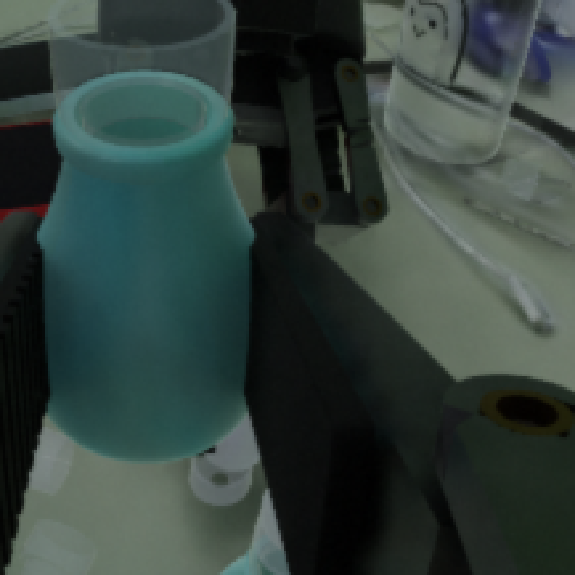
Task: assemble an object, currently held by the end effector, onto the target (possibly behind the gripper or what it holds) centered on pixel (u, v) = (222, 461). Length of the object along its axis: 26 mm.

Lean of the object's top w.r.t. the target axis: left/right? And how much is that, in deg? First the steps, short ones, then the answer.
Lower end at (232, 443)
10 mm back along its center line: (237, 425)
If it were straight, that would be at (235, 424)
The difference has a component of 2.0 px right
At about 3.41 px/mm, that's 2.0 / 3.41 = 0.6 mm
Its top leans asin(0.6 / 10) = 3° that way, so its lower end points left
So: 3 degrees right
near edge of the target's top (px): (218, 487)
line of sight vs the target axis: 33 degrees
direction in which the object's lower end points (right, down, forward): [-0.05, 0.69, 0.72]
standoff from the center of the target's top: 10.5 mm
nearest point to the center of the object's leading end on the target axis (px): (225, 442)
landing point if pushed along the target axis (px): (229, 462)
